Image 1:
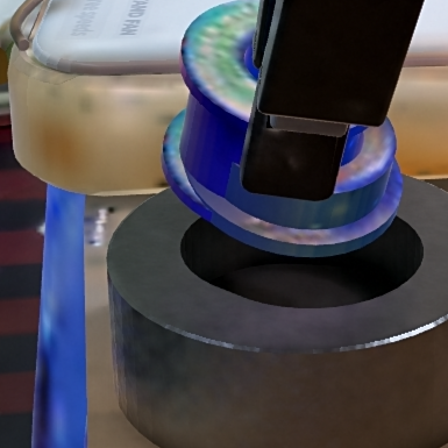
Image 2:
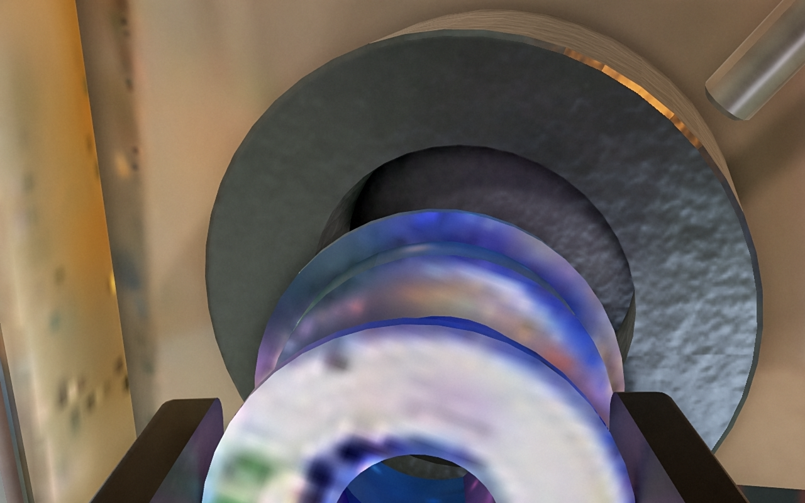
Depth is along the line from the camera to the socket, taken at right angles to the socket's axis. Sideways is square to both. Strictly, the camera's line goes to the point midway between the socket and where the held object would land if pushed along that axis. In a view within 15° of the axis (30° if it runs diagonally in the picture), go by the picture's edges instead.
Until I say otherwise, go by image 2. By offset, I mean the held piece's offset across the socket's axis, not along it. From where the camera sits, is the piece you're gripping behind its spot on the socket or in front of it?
Behind

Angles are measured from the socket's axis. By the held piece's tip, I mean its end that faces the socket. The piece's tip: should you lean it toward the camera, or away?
toward

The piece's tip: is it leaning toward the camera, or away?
away

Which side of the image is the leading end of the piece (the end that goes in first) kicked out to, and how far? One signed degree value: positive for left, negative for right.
7°

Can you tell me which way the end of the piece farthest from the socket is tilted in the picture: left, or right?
Right

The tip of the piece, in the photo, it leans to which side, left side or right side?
left
